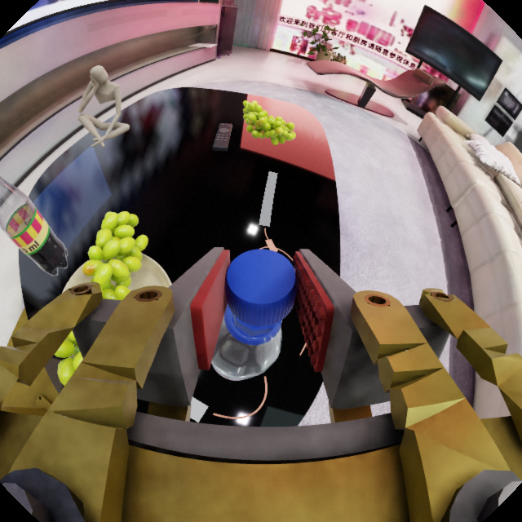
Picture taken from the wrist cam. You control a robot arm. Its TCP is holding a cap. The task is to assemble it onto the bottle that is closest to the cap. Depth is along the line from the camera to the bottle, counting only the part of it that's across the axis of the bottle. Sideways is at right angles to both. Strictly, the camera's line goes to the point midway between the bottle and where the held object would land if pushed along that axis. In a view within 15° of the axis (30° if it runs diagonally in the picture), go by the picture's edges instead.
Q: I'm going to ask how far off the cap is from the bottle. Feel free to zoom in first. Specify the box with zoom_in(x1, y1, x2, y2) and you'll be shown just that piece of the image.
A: zoom_in(200, 230, 320, 350)
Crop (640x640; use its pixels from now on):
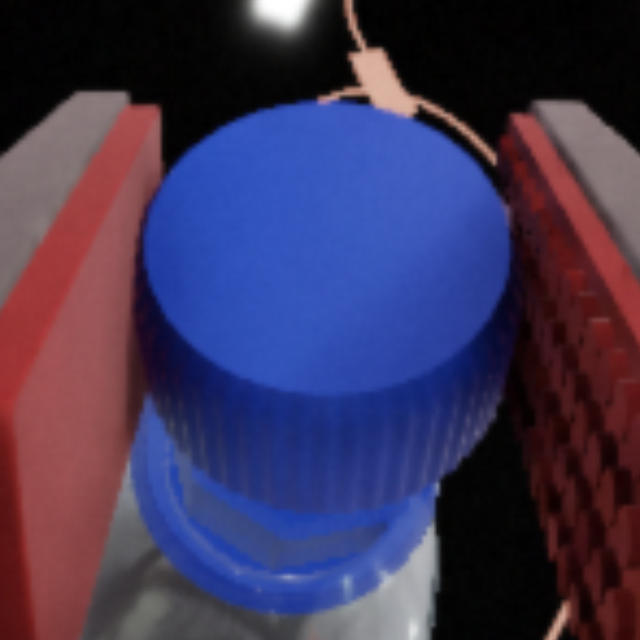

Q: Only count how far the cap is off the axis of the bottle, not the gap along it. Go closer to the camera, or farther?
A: Closer.

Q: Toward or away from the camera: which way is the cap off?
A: Away from the camera

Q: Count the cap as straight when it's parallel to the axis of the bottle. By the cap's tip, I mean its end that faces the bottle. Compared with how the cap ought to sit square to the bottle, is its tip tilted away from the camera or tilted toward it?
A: Toward it

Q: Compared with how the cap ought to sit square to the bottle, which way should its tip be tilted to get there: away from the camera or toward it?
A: Away from the camera

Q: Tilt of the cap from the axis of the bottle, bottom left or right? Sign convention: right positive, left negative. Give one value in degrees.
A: 11

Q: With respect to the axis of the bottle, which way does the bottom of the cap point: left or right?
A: right

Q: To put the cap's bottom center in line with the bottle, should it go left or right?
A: right
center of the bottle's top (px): (310, 409)
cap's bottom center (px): (325, 350)
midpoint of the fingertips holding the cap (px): (326, 233)
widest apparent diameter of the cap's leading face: 360 px
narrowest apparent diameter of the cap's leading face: 305 px
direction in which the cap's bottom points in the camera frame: [-0.01, 0.65, 0.76]
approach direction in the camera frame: [-0.15, 0.50, 0.85]
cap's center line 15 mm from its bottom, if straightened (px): (357, 275)
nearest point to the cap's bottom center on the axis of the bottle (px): (327, 370)
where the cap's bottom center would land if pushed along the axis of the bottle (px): (308, 390)
